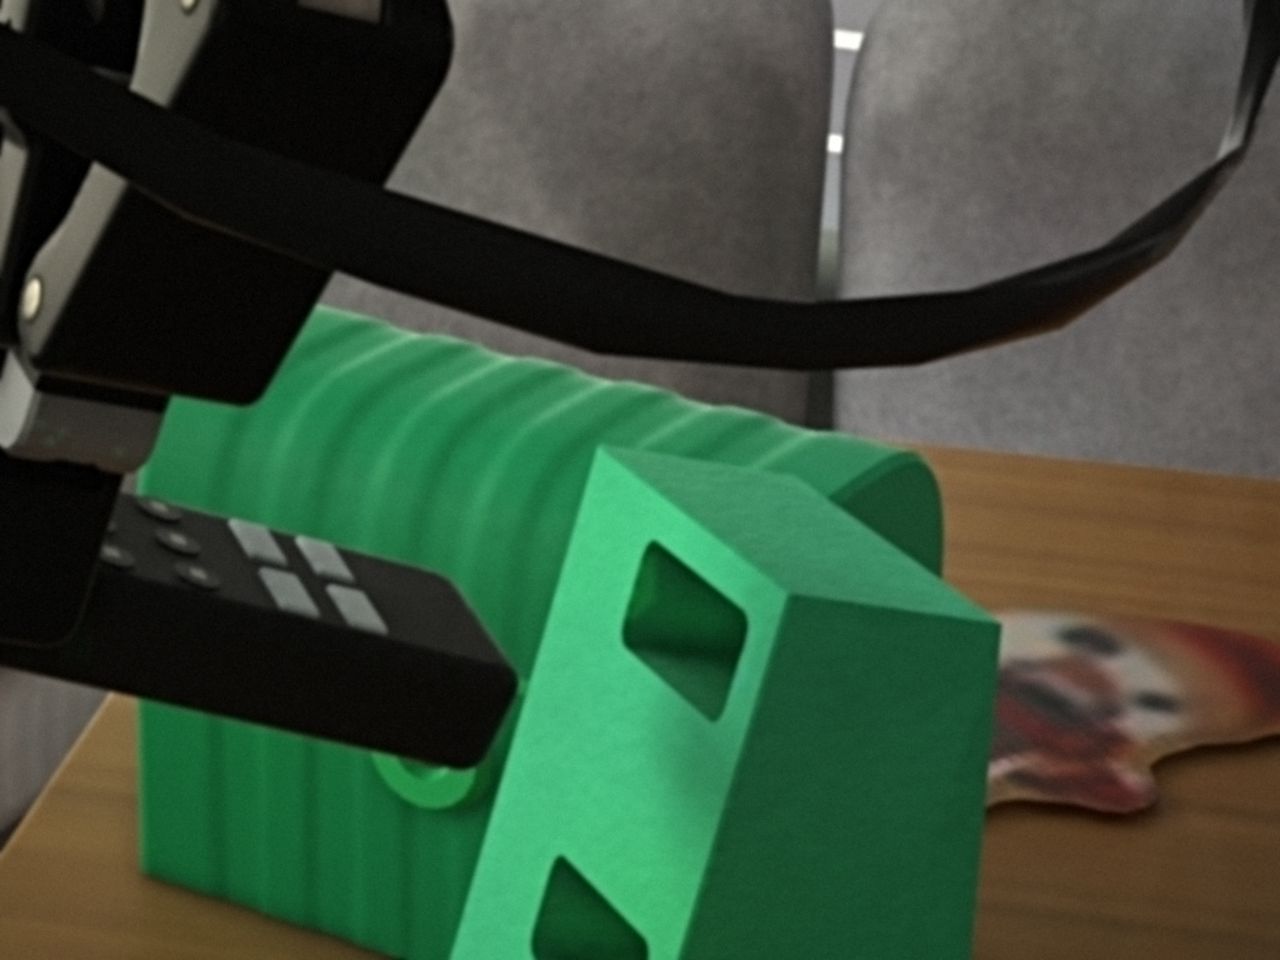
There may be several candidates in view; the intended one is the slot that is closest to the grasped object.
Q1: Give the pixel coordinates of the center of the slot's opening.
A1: (682, 629)
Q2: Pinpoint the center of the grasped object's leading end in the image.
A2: (472, 675)
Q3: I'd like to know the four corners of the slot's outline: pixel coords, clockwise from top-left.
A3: (648, 533), (752, 617), (718, 729), (617, 640)
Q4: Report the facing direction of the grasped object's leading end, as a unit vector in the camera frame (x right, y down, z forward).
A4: [0.84, 0.23, 0.50]
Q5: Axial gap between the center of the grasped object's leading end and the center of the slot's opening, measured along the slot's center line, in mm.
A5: 31.5 mm
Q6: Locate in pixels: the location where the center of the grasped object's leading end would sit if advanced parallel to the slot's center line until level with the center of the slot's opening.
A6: (673, 700)
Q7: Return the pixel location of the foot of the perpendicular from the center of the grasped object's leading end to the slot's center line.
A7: (482, 601)
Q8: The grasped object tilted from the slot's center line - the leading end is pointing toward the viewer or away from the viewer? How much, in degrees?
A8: away, 1°
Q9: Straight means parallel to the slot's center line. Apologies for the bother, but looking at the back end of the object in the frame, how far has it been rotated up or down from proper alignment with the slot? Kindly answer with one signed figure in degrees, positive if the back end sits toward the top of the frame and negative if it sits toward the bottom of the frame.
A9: +6°
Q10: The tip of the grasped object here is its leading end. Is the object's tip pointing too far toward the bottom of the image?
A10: Yes
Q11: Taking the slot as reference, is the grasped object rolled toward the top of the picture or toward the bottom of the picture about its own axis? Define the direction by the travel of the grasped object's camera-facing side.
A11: down
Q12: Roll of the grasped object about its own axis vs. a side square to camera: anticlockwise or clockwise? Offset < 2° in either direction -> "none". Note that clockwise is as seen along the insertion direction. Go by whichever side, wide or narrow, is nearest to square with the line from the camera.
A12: clockwise
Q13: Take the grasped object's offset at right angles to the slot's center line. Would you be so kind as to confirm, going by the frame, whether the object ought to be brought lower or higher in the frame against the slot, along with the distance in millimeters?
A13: Higher, 10.0 mm
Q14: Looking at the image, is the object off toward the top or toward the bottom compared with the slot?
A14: It's off toward the bottom of the image.
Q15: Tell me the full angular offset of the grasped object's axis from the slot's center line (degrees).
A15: 6°
